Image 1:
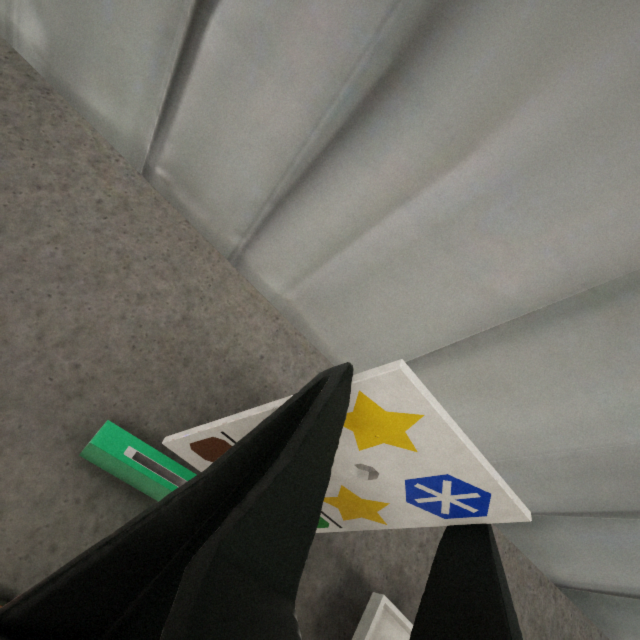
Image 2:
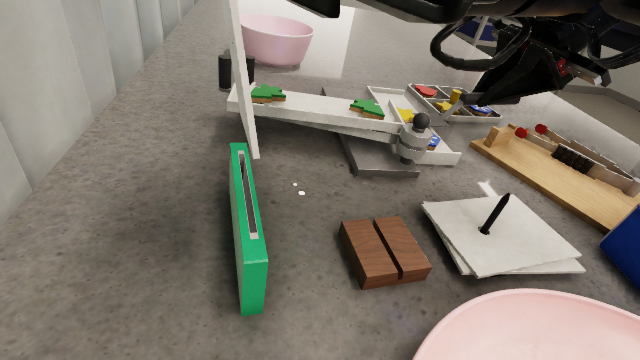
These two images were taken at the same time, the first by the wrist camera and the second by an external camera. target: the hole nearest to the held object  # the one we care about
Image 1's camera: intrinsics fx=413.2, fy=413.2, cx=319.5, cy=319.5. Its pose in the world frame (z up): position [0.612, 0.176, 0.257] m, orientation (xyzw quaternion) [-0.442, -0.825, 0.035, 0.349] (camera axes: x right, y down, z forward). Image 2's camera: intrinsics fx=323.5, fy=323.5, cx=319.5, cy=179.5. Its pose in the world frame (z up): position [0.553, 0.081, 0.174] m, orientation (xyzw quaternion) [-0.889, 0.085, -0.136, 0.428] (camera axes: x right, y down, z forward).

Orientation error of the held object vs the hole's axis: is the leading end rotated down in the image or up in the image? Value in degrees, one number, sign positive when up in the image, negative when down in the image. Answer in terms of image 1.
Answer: 0

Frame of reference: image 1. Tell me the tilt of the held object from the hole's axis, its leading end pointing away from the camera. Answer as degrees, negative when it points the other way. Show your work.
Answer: Leading end at x=230, y=489
50 mm back along its center line: x=322, y=474
If it were straight, that would be at x=291, y=480
The difference has a component of 34.5 px away from the camera
At about 2.6 px/mm, that's 34.5 / 2.6 = 13.3 mm
Its rear end leans asin(13.3 / 50) = 15° that way, so its leading end points towards the camera
Final answer: -15
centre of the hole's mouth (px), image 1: x=200, y=494
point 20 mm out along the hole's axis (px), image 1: x=215, y=492
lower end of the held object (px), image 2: x=248, y=133
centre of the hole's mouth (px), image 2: x=246, y=187
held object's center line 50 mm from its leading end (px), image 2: x=232, y=29
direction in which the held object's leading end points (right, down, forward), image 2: [0.04, 0.88, 0.47]
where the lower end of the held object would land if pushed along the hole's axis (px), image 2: x=246, y=187
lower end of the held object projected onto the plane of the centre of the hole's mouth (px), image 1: x=200, y=494

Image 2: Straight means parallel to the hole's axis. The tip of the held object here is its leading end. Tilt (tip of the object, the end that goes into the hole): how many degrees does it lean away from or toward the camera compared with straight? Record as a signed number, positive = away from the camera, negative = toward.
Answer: -11°

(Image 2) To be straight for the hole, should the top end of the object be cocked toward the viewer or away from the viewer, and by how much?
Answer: Toward the viewer, 11°

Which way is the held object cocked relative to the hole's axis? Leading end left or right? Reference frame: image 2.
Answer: right
